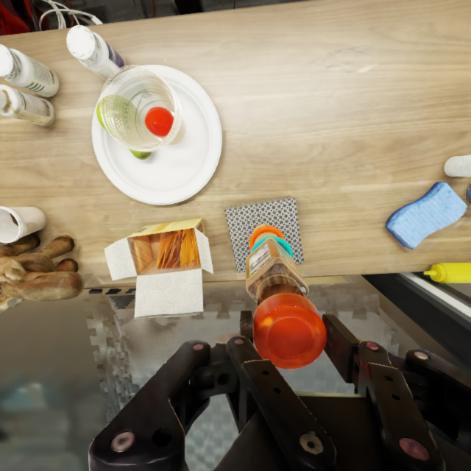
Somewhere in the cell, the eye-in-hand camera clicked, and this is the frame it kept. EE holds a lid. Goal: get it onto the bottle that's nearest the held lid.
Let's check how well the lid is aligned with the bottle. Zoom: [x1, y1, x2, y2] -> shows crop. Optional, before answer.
[220, 240, 360, 380]
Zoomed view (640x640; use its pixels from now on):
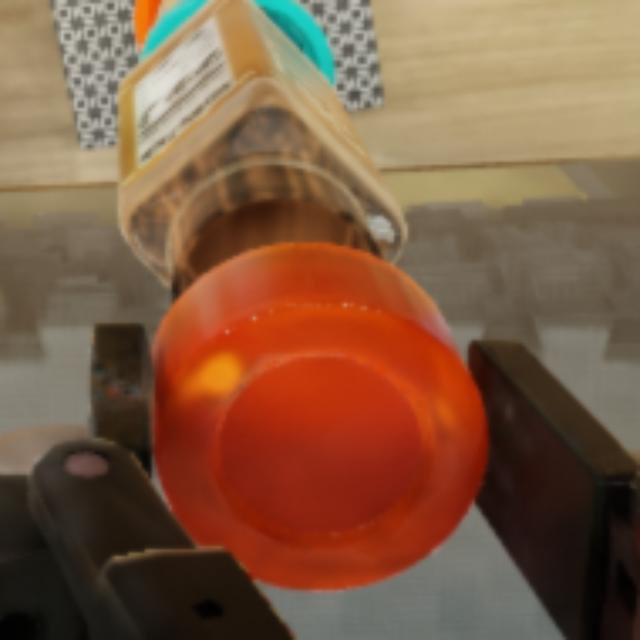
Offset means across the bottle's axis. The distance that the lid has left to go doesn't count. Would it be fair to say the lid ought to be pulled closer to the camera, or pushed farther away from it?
pushed
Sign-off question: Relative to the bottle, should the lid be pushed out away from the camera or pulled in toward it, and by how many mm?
Out away from the camera, 4.6 mm
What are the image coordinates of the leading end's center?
(301, 384)
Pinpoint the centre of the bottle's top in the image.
(278, 291)
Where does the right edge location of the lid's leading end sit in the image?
(456, 347)
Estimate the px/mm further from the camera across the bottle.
5.3
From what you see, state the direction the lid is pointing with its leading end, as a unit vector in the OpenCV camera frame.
[0.02, -0.23, 0.97]
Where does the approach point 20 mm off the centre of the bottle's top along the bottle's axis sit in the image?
(296, 356)
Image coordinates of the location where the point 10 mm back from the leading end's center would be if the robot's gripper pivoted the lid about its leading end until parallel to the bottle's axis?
(313, 427)
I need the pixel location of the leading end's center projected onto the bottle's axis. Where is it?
(311, 411)
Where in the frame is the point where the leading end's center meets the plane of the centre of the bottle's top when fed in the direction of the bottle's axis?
(270, 268)
